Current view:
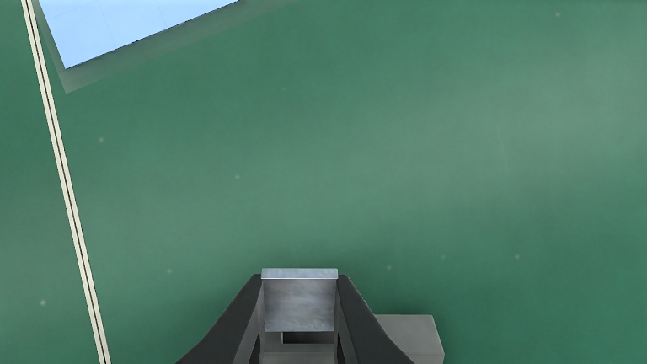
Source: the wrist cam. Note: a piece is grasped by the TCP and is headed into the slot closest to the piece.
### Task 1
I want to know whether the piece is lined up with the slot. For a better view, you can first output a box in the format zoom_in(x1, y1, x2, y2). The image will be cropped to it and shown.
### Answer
zoom_in(220, 174, 410, 364)
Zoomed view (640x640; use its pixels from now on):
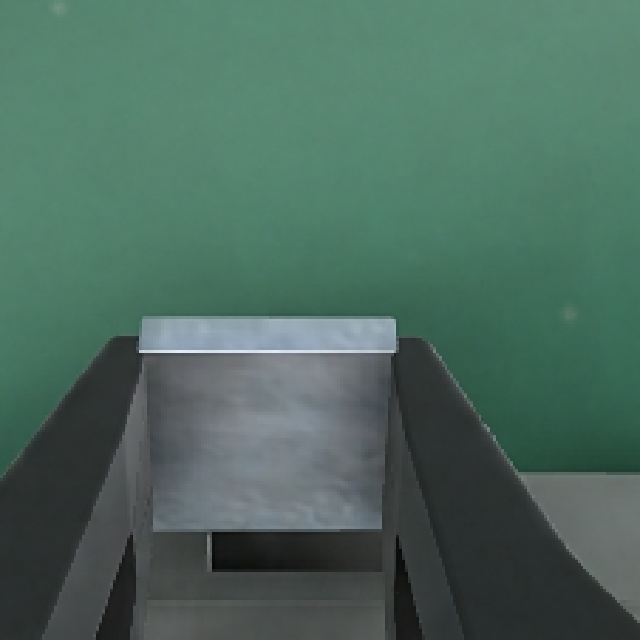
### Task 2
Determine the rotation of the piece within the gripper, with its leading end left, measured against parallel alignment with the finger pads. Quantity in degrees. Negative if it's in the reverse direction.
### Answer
0
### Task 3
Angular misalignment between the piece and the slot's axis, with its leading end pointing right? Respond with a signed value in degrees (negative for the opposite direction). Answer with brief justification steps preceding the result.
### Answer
Leading end at (268, 511)
10 mm back along its center line: (268, 426)
If it were straight, that would be at (267, 422)
The difference has a component of 1.0 px right
At about 12.45 px/mm, that's 1.0 / 12.45 = 0.1 mm
Its rear end leans asin(0.1 / 10) = 1° that way, so its leading end points left
Answer: -1
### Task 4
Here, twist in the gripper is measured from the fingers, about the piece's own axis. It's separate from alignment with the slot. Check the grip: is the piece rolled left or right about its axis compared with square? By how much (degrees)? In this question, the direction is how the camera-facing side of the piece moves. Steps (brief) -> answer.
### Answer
Across its leading end, its midline runs from (150, 512) to (386, 511)
Square in the fingers, that would run from (150, 512) to (386, 511)
So it's rolled about 0°
Answer: 0°
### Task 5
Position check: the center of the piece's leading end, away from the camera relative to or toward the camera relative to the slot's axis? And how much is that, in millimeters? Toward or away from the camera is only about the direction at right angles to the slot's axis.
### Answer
2.7 mm toward
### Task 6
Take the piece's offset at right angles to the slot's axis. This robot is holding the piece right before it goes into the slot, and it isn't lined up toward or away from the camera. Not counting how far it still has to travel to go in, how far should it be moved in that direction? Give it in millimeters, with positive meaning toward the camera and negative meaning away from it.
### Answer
-2.7 mm
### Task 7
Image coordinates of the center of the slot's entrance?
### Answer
(329, 544)
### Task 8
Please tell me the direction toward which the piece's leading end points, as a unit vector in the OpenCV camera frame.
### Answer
[-0.03, 0.86, 0.50]
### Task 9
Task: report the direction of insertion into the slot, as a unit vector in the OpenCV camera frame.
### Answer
[-0.02, 0.88, 0.47]
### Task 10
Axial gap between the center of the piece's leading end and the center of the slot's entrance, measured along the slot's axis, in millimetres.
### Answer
7.0 mm
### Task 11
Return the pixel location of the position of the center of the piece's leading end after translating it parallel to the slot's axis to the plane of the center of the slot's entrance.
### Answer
(269, 570)
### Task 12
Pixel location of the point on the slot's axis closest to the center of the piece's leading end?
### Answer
(330, 486)
